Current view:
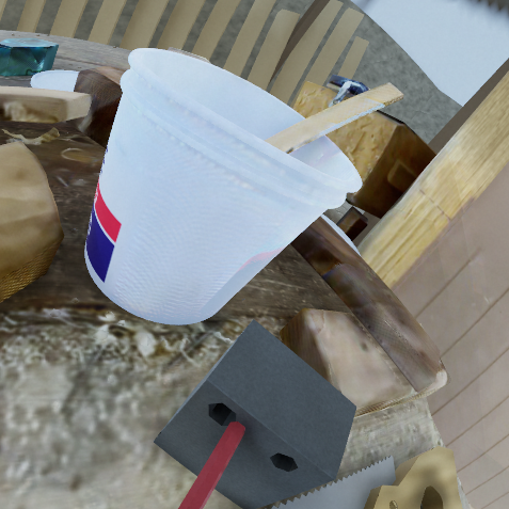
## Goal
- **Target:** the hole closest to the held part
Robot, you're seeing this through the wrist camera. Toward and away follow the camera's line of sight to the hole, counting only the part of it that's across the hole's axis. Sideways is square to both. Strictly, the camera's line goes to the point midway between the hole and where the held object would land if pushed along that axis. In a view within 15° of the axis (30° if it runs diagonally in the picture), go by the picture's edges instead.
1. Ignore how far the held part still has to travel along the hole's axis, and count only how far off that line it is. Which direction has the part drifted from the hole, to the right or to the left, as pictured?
It has drifted to the right.

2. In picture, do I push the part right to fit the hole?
No

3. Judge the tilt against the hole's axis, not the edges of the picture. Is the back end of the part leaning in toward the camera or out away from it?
toward

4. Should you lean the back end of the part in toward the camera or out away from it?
away

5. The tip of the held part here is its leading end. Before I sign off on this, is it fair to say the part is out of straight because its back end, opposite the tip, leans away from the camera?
No
